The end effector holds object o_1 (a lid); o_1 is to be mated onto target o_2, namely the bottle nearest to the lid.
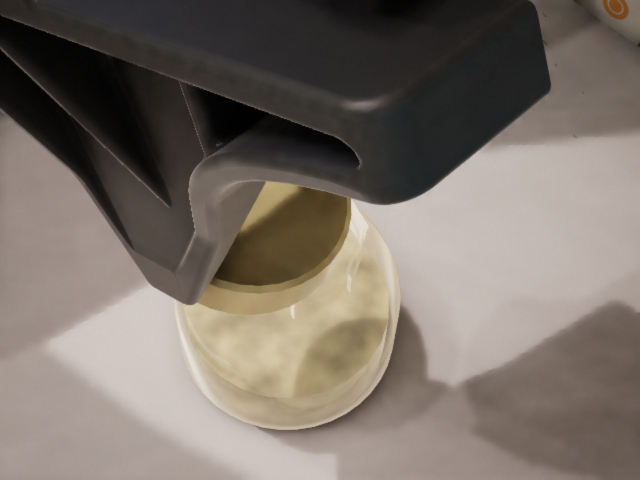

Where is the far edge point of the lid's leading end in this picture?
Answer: [241, 135]
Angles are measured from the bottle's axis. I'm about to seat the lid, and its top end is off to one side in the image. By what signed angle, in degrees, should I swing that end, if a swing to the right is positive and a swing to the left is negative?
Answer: -10°
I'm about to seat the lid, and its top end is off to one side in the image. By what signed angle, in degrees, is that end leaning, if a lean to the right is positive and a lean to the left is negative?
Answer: 10°
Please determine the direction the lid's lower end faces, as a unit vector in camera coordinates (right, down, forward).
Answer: [-0.20, 0.45, 0.87]
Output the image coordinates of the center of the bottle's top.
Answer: [287, 232]
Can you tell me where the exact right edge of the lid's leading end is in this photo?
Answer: [341, 227]
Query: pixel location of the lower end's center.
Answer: [242, 222]
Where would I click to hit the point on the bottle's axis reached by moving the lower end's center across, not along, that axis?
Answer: [287, 200]
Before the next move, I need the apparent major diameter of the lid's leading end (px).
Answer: 203
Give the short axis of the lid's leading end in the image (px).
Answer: 176
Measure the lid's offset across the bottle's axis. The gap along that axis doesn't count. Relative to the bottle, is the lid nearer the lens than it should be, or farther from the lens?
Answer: Nearer
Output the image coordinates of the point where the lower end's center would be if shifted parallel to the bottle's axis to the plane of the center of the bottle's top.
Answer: [244, 253]
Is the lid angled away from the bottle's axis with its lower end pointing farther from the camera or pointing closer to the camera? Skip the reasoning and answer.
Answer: farther
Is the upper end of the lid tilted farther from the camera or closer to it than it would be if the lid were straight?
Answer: closer
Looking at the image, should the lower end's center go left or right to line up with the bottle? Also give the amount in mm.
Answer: 8 mm right
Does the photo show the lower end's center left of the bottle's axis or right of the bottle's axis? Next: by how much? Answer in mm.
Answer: 8 mm left
